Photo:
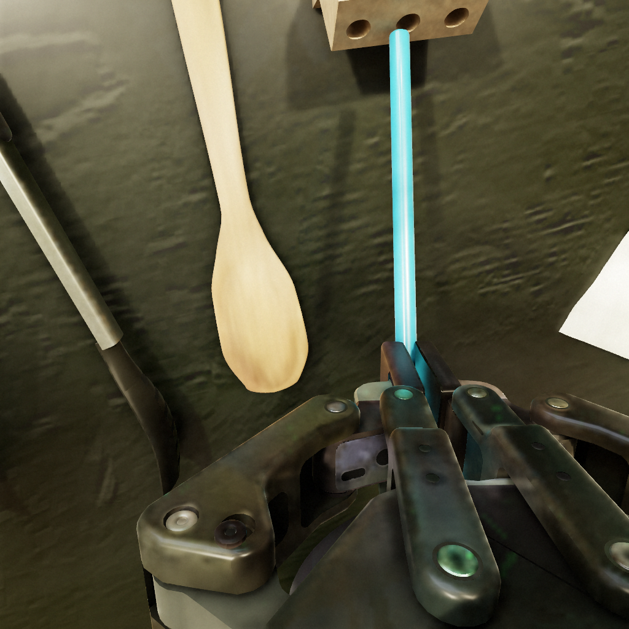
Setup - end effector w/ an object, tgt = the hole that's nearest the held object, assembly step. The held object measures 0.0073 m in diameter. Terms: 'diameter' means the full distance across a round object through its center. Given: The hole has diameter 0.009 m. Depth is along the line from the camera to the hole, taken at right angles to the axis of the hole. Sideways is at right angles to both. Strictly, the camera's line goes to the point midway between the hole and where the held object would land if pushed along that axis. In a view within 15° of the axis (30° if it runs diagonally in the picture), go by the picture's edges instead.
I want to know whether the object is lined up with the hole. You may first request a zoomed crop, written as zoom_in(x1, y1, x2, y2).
zoom_in(330, 0, 460, 130)
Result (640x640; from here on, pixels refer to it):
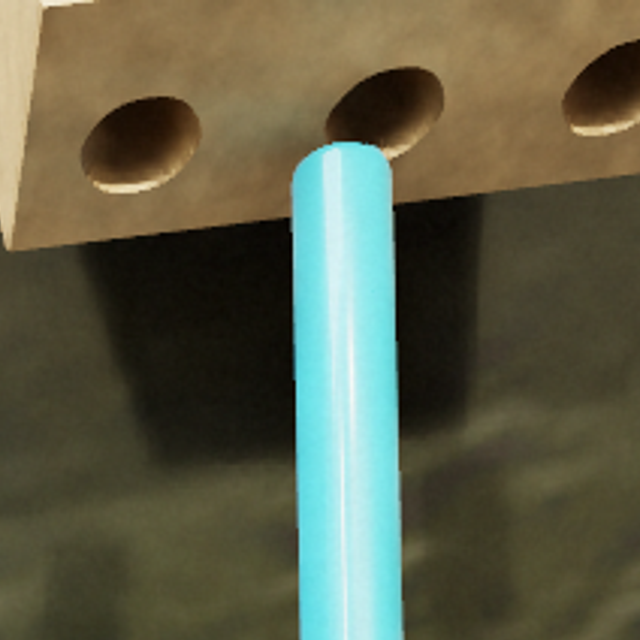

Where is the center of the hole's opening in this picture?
(384, 116)

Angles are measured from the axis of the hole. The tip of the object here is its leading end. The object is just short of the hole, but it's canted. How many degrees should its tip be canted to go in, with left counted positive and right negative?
+12°

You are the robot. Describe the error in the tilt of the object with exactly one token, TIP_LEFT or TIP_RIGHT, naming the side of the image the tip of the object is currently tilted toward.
TIP_RIGHT

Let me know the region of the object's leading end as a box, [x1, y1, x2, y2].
[291, 134, 391, 196]

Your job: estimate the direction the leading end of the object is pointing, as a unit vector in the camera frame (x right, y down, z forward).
[-0.01, -1.00, 0.07]

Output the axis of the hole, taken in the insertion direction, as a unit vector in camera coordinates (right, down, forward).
[-0.19, -0.96, 0.18]

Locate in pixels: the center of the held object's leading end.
(341, 166)

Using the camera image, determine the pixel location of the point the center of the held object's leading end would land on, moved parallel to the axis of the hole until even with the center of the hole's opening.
(332, 132)

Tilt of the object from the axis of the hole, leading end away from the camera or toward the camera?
Toward

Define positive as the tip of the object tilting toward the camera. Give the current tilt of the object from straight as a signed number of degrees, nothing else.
3

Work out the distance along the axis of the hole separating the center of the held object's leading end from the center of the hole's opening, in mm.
2.9 mm
